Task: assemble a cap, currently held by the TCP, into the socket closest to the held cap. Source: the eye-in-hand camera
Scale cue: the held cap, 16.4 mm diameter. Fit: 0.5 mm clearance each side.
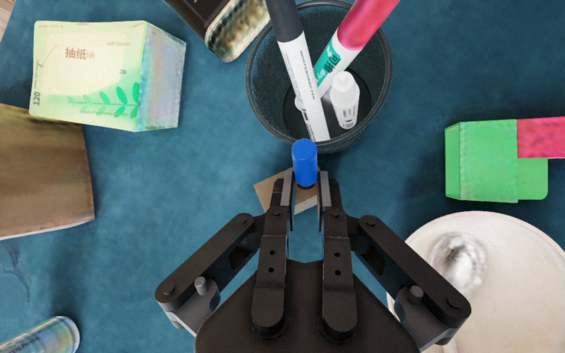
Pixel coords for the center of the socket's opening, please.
(305, 179)

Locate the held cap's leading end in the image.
(306, 175)

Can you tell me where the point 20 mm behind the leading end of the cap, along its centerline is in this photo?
(305, 164)

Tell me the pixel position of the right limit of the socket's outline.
(316, 178)

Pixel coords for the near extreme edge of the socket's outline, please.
(306, 189)

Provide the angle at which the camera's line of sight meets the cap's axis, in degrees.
22

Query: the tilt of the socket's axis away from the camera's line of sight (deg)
17

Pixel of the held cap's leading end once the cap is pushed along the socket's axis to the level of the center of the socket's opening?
(306, 186)

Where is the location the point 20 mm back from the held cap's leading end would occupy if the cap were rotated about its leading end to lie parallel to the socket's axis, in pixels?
(305, 166)

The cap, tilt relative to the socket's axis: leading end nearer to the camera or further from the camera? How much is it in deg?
4° nearer

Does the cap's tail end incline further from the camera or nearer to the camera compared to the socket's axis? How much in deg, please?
4° further

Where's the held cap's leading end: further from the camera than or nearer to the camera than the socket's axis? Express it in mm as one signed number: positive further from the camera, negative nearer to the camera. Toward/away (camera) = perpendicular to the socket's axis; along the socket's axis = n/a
-6

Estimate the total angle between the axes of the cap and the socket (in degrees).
4
